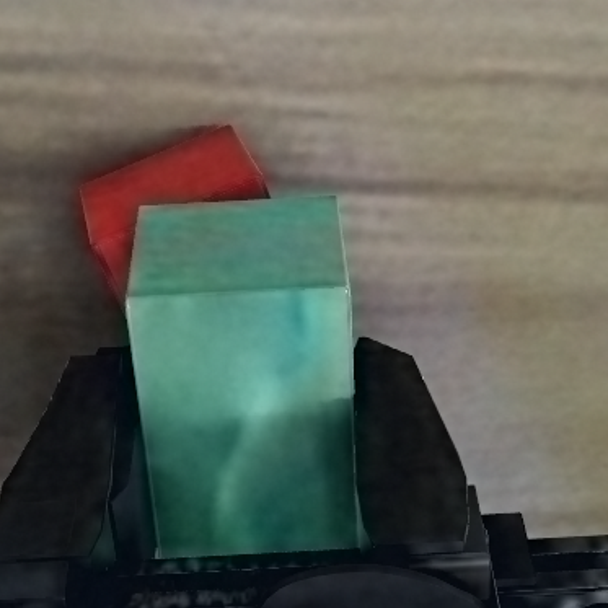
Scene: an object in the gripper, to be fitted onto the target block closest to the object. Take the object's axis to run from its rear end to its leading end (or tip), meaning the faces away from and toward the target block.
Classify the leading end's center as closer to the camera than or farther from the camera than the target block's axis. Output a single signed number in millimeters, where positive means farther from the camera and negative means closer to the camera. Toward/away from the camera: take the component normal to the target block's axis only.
-2.7
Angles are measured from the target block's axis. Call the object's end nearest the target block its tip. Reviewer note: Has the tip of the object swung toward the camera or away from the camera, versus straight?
The tip has swung 2.5° toward the camera.
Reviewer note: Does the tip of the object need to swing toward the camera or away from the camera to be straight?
The tip needs to swing 2.5° away from the camera.
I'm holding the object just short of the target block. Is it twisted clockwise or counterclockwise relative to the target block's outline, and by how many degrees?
Clockwise, 16.6 degrees.
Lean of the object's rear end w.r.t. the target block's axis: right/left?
Left
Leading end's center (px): (251, 365)
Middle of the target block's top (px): (243, 361)
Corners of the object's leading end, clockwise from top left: (138, 205), (337, 193), (350, 506), (176, 517)
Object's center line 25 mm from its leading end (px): (252, 457)
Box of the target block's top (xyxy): [88, 170, 380, 532]
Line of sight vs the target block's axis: 27.6°
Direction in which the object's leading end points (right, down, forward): [-0.03, -0.48, 0.88]
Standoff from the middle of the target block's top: 7.7 mm
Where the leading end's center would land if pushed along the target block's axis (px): (243, 345)
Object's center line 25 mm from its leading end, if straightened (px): (282, 440)
